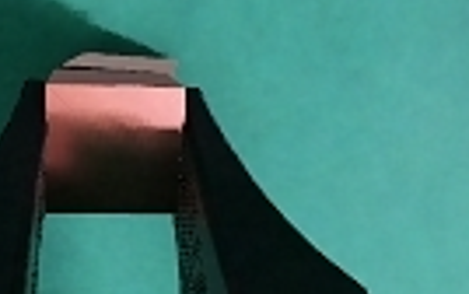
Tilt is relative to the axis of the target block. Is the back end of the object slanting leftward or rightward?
It slants rightward.
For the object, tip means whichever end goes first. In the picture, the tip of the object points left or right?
left
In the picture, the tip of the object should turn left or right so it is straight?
right
